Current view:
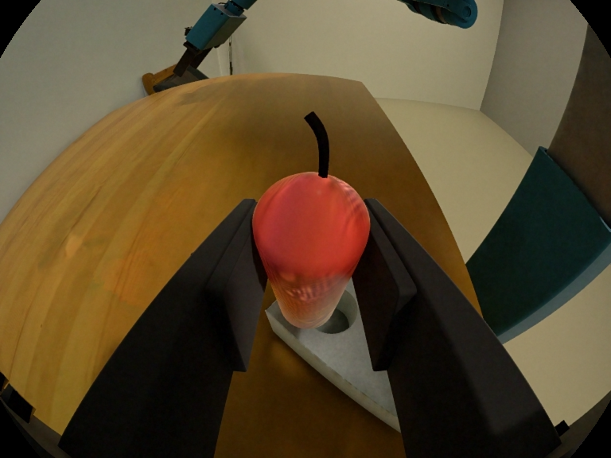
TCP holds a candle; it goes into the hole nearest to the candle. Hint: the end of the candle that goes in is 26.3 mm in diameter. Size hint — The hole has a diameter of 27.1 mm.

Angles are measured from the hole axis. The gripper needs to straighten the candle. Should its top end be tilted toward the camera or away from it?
away
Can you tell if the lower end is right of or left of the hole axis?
left
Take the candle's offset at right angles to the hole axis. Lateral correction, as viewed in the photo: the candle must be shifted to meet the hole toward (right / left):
Right
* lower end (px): (307, 302)
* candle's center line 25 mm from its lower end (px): (307, 286)
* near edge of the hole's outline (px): (328, 334)
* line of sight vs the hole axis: 24 deg
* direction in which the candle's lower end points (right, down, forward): [0.00, 0.54, 0.84]
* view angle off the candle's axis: 15 deg
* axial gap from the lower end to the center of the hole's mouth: 6 mm
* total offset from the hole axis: 12 mm
